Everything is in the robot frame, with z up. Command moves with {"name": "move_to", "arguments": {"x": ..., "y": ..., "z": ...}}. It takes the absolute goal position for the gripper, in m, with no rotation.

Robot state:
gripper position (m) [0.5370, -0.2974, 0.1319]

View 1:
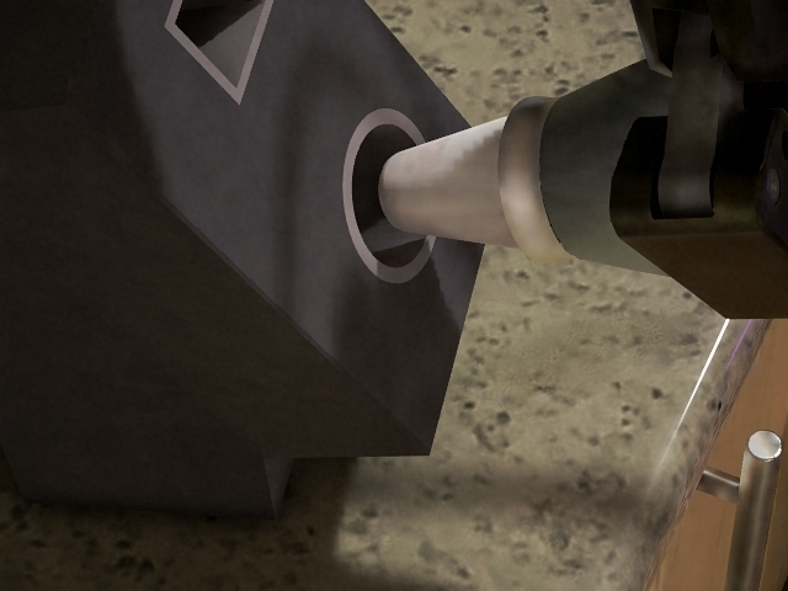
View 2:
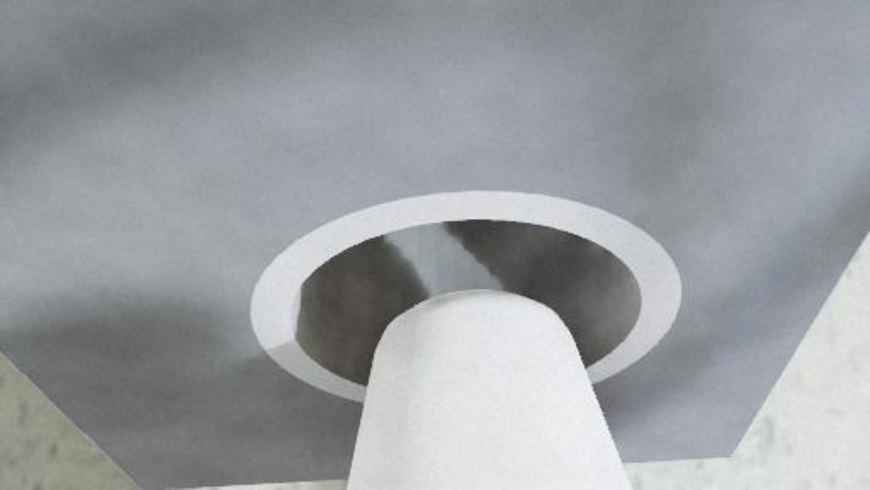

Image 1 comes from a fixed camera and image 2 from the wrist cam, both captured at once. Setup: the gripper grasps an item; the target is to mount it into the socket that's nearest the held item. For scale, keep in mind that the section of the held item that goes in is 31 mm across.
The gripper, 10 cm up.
{"name": "move_to", "arguments": {"x": 0.5370, "y": -0.2974, "z": 0.2319}}
